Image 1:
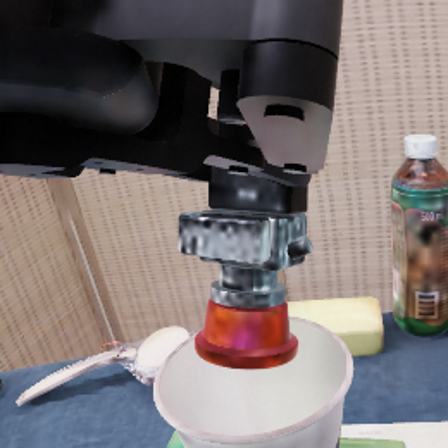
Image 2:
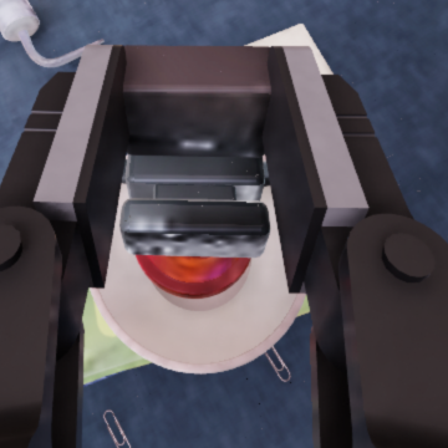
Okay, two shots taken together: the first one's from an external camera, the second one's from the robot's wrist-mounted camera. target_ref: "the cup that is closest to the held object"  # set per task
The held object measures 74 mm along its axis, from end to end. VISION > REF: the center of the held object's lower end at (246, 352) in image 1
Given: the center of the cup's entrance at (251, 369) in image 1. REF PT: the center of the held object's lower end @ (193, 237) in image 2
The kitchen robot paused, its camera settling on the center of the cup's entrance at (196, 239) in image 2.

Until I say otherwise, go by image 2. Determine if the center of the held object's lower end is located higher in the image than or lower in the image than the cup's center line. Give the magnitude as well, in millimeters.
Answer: higher, 0.3 mm

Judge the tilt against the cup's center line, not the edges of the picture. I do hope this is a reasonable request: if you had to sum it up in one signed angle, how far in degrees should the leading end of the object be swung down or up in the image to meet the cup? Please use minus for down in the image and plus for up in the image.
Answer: +18.7°

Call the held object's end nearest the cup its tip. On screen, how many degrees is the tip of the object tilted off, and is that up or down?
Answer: 18.7°, down

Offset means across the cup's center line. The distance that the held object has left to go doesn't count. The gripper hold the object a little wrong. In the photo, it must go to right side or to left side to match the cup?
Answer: Right side

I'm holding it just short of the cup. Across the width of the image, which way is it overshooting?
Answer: To the left.

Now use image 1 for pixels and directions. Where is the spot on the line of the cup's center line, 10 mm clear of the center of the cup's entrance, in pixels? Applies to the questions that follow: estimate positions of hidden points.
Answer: (246, 346)

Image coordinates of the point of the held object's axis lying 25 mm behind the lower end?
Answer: (248, 284)

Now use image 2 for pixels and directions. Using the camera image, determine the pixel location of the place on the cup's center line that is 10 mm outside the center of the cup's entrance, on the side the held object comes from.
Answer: (196, 237)

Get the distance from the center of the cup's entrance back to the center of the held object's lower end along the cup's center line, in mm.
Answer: 7.0 mm

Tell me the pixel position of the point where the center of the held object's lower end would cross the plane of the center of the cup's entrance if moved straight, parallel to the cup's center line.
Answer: (193, 238)

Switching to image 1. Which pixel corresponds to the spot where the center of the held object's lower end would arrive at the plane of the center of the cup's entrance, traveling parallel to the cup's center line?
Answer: (249, 368)

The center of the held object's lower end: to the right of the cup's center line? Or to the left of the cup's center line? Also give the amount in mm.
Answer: left, 0.7 mm
